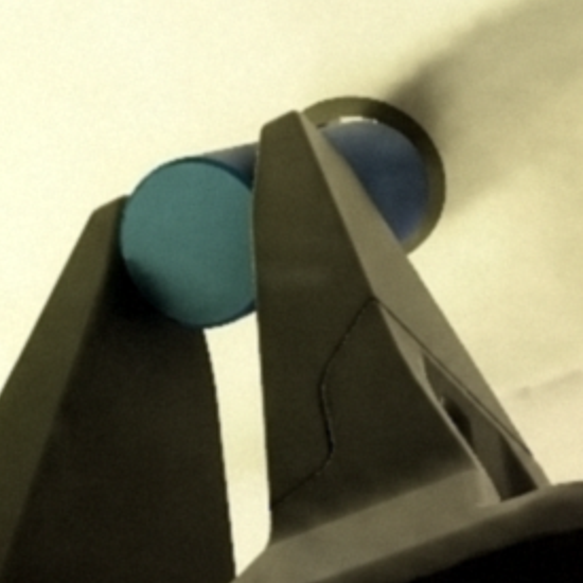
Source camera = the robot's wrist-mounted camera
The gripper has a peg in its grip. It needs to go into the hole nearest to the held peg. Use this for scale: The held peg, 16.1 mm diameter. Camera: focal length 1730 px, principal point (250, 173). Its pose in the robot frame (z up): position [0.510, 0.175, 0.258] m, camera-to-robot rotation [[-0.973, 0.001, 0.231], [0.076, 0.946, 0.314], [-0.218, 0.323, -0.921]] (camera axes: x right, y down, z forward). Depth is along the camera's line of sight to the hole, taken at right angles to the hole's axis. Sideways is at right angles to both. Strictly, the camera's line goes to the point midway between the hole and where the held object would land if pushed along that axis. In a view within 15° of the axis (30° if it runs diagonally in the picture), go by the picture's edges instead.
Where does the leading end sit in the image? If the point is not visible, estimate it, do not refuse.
(365, 187)

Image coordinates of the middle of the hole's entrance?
(355, 183)

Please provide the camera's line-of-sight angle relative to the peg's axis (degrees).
20

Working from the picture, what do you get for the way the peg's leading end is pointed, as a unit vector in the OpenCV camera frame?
[0.38, -0.10, 0.92]

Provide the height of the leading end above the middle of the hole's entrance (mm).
6.2

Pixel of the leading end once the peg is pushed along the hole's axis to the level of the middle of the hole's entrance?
(373, 171)

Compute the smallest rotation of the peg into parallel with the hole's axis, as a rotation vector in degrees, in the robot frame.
[-13, -9, 0]

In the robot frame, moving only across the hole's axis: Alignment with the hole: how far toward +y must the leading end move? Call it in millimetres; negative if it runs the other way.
1.6

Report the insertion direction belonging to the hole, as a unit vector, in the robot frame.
[0.00, 0.00, -1.00]

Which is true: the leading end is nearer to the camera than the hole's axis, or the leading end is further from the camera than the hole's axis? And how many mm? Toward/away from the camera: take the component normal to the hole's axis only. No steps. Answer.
2.5 mm nearer

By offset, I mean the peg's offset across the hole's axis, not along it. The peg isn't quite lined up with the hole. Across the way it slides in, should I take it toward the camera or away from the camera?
away

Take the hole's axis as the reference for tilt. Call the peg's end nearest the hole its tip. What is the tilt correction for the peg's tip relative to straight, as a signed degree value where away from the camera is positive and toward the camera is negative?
-7°

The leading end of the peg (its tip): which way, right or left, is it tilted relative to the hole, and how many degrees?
Right, 14°

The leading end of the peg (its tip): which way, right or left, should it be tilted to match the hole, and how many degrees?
Left, 14°
